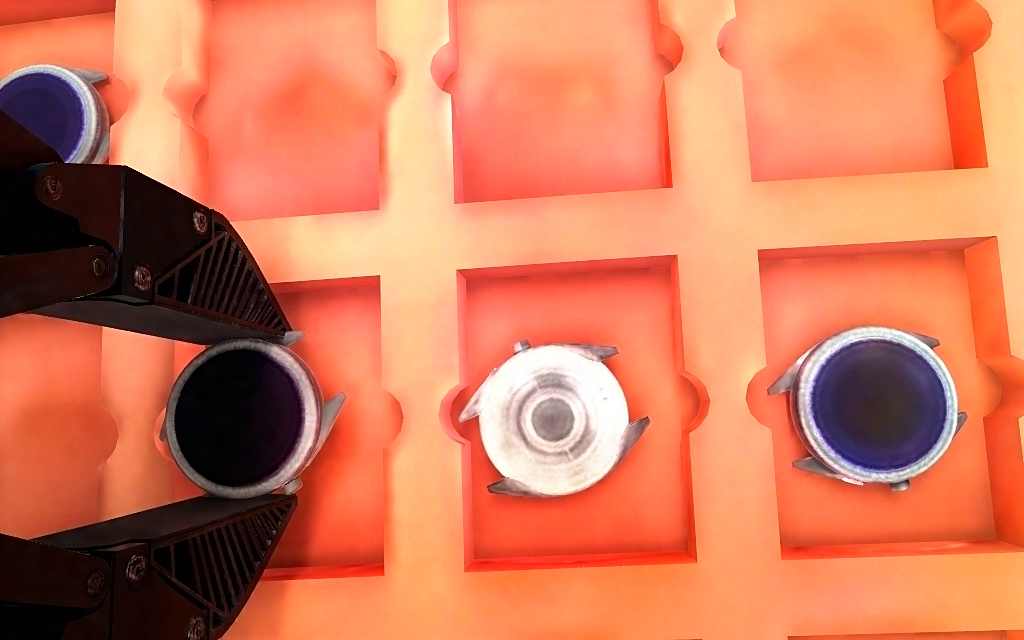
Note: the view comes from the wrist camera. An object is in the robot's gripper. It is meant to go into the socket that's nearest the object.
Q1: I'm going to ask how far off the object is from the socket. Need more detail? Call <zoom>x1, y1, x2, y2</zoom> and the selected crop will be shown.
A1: <zoom>0, 60, 580, 640</zoom>
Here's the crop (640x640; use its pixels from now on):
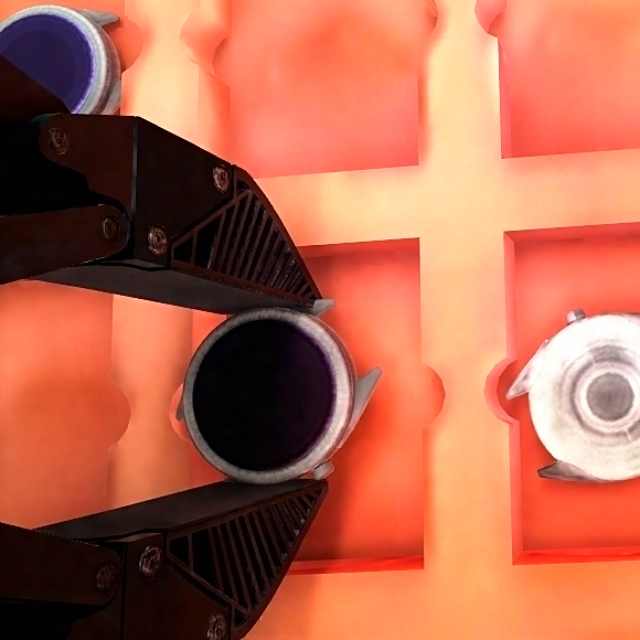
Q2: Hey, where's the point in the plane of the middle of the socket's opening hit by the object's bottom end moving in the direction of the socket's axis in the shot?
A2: (285, 393)
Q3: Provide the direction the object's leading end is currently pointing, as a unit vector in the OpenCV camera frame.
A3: [0.09, 0.13, 0.99]
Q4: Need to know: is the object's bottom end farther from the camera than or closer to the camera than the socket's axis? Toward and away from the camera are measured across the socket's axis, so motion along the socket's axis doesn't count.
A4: Farther
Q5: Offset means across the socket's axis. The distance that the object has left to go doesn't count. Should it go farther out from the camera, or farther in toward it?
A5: Farther in toward the camera, 5.1 mm.
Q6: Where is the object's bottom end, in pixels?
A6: (282, 393)
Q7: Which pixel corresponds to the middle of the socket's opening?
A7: (305, 406)
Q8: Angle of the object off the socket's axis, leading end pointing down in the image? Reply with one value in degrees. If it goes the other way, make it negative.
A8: 1
